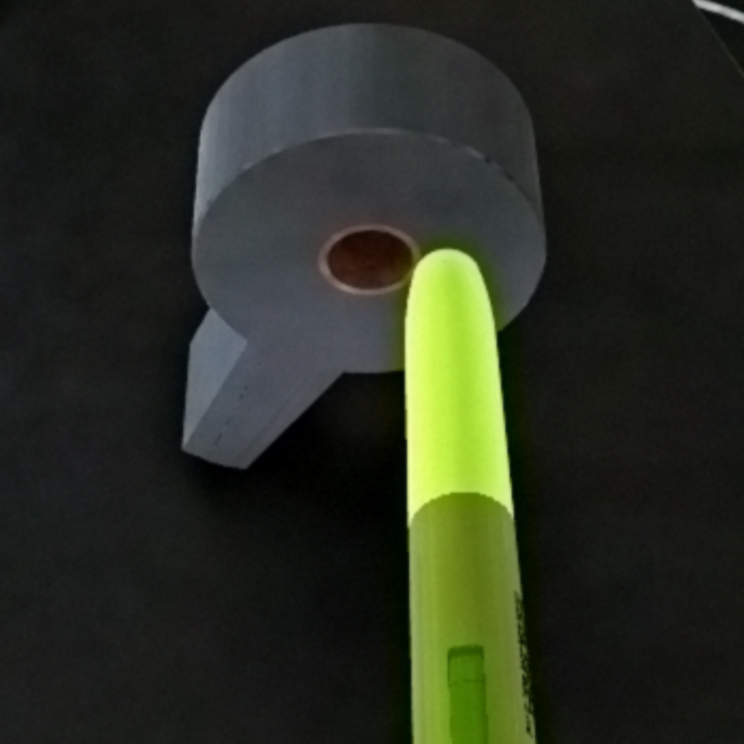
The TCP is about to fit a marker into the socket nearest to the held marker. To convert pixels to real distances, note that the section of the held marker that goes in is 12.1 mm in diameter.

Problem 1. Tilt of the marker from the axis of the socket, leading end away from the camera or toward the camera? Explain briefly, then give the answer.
Leading end at (446, 271)
50 mm back along its center line: (460, 525)
If it were straight, that would be at (464, 578)
The difference has a component of 46.7 px toward the camera
At about 4.9 px/mm, that's 46.7 / 4.9 = 9.5 mm
Its tail end leans asin(9.5 / 50) = 11° that way, so its leading end points away from the camera
So: away

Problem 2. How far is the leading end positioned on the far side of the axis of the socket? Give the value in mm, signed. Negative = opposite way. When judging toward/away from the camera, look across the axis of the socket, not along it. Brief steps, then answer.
Leading end at (446, 271), socket at (370, 260)
Gap along the axis ≈ 17.8 mm
Pushed straight in, it lands at (441, 182)
Its miss has a component of 74.9 px toward the camera
Scale that way ≈ 4.68 px/mm
Offset = 74.9 / 4.68 = 16.0 mm
So: -16.0

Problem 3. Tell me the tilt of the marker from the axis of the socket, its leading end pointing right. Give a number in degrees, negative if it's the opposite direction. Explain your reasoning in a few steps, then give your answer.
Leading end at (446, 271)
50 mm back along its center line: (460, 525)
If it were straight, that would be at (464, 578)
The difference has a component of 3.1 px left
At about 8.45 px/mm, that's 3.1 / 8.45 = 0.4 mm
Its tail end leans asin(0.4 / 50) = 0° that way
So: 0

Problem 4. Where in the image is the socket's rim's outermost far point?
(371, 289)

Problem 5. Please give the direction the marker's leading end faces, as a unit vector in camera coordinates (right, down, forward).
[-0.05, -0.52, 0.85]

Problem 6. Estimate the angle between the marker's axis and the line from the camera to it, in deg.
36 degrees

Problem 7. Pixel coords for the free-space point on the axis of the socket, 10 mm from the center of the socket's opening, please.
(371, 309)

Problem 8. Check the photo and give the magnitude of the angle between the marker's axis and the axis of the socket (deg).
11 degrees
